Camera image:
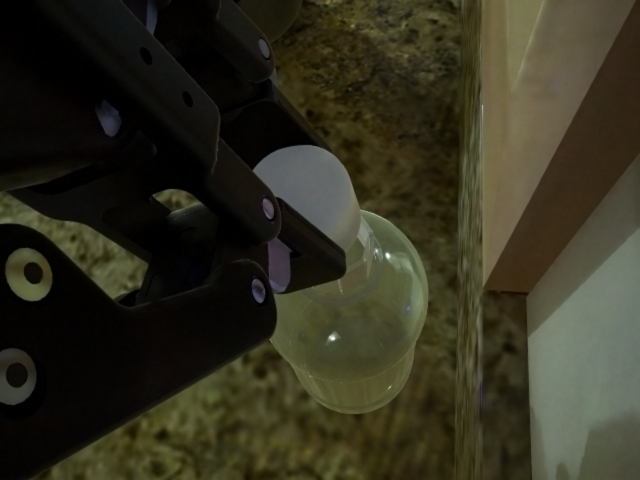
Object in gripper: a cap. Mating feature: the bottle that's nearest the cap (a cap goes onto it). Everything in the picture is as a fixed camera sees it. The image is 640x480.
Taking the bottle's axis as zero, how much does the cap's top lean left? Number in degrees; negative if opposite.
5

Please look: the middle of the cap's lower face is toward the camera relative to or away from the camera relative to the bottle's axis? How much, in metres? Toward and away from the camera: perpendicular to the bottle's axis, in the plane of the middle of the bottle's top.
away, 0.0048 m

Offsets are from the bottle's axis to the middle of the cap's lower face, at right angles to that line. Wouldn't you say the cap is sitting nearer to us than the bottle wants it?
No

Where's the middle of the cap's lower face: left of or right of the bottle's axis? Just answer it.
left

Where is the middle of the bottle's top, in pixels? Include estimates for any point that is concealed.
(332, 239)

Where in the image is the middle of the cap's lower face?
(310, 221)

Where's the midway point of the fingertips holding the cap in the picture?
(306, 223)

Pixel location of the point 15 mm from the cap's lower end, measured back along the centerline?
(298, 196)

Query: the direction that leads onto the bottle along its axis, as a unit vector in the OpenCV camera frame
[0.09, 0.39, 0.92]

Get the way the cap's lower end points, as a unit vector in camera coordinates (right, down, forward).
[0.19, 0.39, 0.90]

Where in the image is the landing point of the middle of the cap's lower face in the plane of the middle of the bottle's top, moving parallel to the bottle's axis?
(311, 227)

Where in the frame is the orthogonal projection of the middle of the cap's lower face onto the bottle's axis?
(331, 233)

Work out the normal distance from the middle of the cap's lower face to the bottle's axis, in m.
0.0070 m
